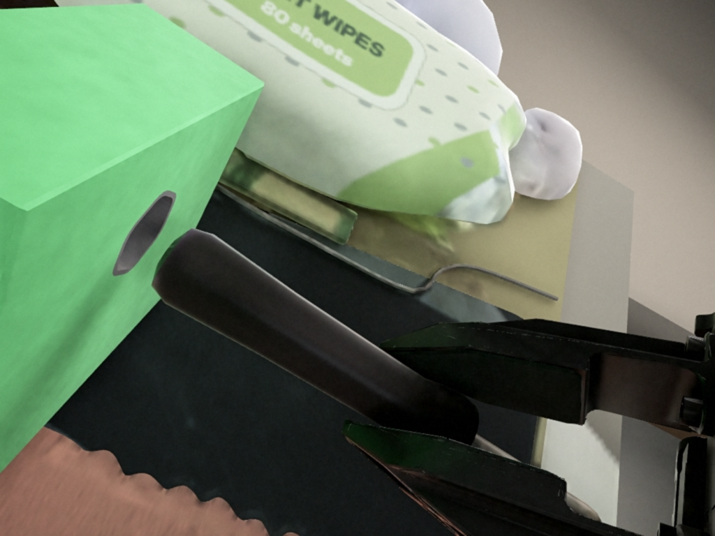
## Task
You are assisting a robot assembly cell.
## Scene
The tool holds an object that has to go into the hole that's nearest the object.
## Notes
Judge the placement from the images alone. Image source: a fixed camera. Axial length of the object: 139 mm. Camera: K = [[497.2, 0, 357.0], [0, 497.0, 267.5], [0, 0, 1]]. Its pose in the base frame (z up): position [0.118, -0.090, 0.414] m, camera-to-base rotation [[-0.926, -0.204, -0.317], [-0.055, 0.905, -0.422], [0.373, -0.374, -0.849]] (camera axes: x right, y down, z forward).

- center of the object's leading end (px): (166, 253)
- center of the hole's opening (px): (146, 233)
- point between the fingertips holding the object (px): (362, 389)
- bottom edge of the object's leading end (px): (145, 282)
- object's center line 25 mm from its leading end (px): (260, 311)
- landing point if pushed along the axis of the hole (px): (140, 238)
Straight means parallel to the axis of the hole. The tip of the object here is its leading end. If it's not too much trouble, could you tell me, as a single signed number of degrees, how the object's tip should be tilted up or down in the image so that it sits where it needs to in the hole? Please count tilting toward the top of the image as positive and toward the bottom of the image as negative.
-2°
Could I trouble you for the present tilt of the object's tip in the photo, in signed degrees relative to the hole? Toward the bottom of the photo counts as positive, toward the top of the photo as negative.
-2°
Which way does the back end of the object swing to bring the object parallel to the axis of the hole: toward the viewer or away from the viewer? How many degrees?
toward, 4°
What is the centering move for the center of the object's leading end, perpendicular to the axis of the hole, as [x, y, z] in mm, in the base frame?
[-0.7, -1.9, -0.9]
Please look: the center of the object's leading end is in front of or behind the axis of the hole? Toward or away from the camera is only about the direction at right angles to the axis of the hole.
in front
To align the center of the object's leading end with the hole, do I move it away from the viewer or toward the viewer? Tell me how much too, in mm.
away, 1.6 mm
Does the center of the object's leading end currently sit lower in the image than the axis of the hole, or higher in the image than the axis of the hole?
lower
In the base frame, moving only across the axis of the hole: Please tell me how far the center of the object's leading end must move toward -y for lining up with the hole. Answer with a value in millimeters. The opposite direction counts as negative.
1.9
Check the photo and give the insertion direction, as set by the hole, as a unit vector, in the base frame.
[0.93, -0.36, 0.00]
